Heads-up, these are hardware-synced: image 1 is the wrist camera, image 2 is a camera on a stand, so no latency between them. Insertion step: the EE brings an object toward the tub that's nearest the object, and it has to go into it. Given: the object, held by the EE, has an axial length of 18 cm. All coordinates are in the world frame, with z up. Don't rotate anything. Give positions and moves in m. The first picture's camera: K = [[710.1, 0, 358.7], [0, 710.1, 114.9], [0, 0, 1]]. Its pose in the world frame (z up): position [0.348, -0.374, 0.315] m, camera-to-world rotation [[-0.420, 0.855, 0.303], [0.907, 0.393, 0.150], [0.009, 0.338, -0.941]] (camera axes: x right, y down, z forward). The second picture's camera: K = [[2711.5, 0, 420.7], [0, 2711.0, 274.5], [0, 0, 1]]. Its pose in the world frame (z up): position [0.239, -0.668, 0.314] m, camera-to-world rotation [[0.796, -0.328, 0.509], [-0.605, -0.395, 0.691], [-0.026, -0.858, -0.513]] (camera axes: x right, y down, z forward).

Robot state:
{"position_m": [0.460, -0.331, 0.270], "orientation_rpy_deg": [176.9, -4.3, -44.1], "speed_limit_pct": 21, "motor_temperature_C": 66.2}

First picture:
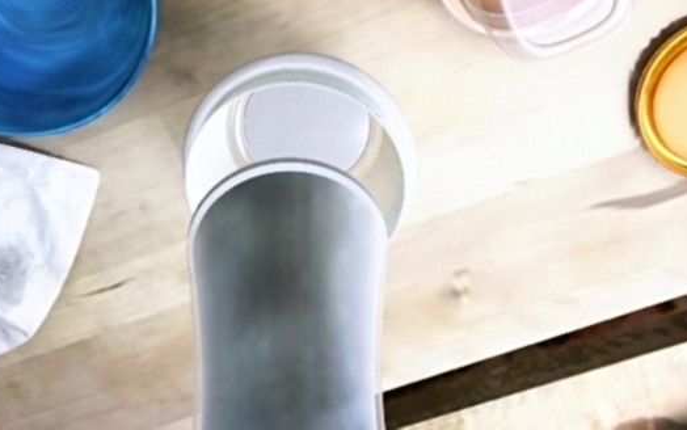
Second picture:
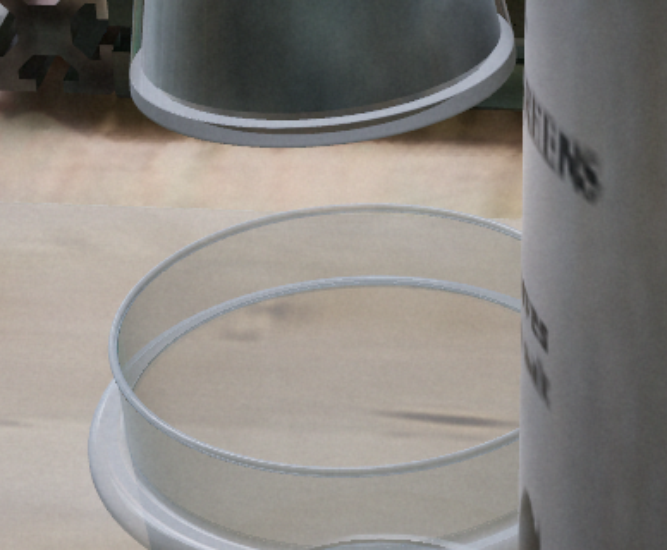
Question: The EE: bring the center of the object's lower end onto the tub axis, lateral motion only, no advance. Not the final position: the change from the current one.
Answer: [0.005, 0.000, 0.000]
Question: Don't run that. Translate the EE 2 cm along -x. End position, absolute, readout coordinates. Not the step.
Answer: [0.440, -0.331, 0.270]
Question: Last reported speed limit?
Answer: 21%
